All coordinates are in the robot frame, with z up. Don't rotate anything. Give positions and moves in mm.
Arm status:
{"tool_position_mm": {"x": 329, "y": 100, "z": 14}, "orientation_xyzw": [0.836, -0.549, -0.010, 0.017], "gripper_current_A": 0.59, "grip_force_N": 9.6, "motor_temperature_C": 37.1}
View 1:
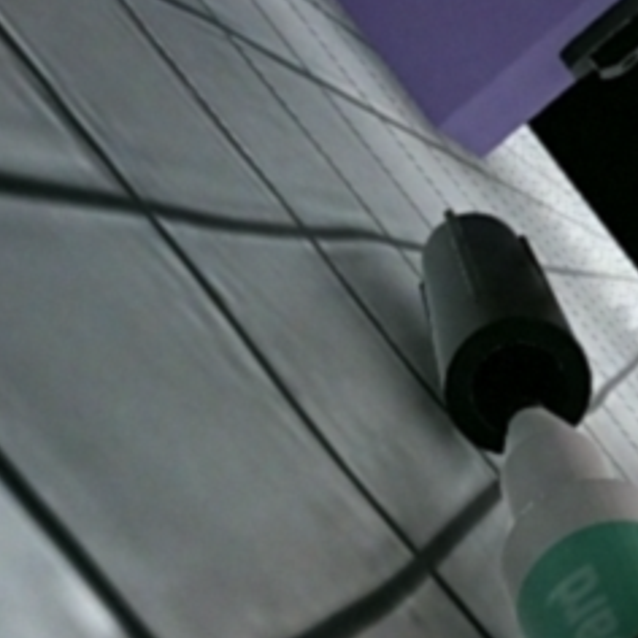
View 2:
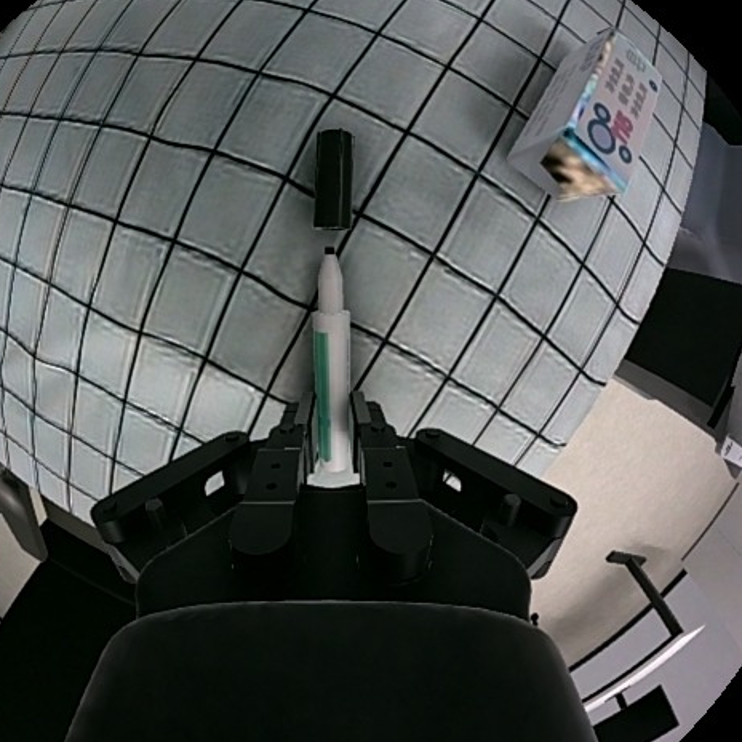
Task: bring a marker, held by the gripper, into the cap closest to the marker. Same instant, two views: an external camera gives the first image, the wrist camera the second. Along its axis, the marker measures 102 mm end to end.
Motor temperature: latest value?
37.1 C
